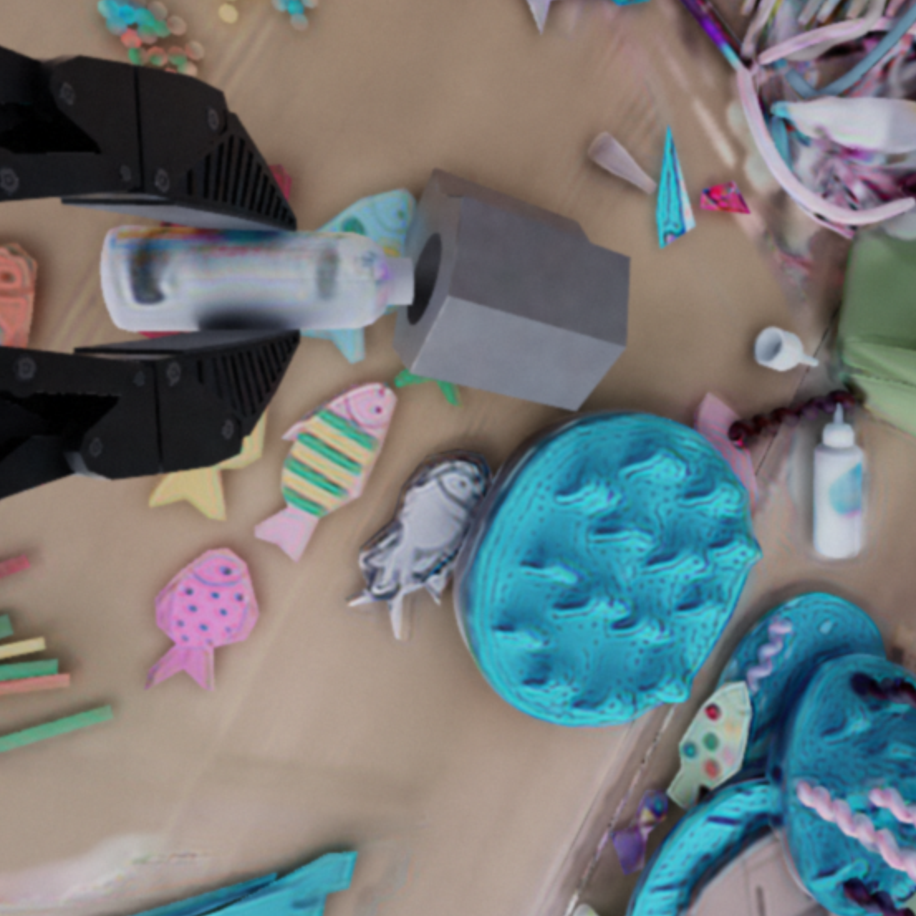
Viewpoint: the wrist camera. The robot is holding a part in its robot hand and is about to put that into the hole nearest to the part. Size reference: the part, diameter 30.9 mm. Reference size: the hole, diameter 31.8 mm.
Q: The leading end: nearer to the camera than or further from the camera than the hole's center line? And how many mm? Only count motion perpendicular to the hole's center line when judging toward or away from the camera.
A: Can't tell exactly from this view: somewhere between 2.0 mm nearer and 8.0 mm further. A closer look or another angle would help.
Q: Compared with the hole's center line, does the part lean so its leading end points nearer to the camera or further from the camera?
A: Nearer
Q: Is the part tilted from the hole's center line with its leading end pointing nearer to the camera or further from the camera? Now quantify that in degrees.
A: Nearer, 5°
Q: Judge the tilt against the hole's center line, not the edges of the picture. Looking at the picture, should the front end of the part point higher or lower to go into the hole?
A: lower
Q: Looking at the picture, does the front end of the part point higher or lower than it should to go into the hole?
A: higher
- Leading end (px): [410, 281]
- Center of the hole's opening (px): [423, 278]
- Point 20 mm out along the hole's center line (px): [364, 261]
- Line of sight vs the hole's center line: 76°
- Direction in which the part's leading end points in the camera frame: [0.95, -0.04, 0.30]
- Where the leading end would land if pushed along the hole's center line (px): [420, 284]
